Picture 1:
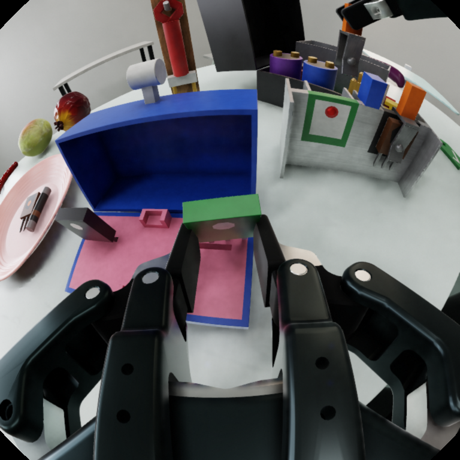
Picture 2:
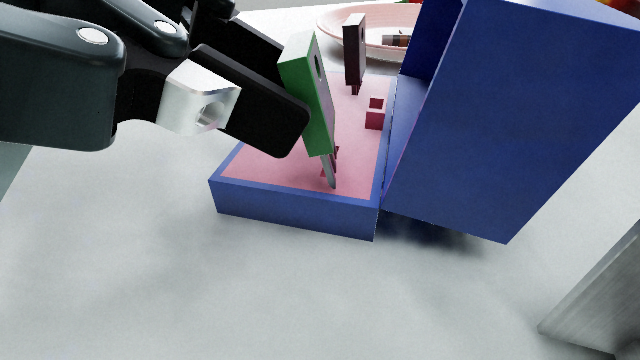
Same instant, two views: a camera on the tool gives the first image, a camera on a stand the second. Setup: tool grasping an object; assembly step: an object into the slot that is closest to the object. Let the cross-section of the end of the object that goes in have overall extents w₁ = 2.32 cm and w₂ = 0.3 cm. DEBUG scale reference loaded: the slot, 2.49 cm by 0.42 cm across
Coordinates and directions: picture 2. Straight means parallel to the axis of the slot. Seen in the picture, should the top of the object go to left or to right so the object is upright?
right
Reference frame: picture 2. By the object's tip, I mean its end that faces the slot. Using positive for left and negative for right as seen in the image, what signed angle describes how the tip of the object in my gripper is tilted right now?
-15°
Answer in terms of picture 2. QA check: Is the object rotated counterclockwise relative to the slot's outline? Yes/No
Yes
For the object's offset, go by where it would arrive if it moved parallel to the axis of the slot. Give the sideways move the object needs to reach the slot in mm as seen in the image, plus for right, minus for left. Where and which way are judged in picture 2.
-2.3 mm
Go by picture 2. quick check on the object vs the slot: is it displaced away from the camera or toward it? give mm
toward the camera, 10.5 mm
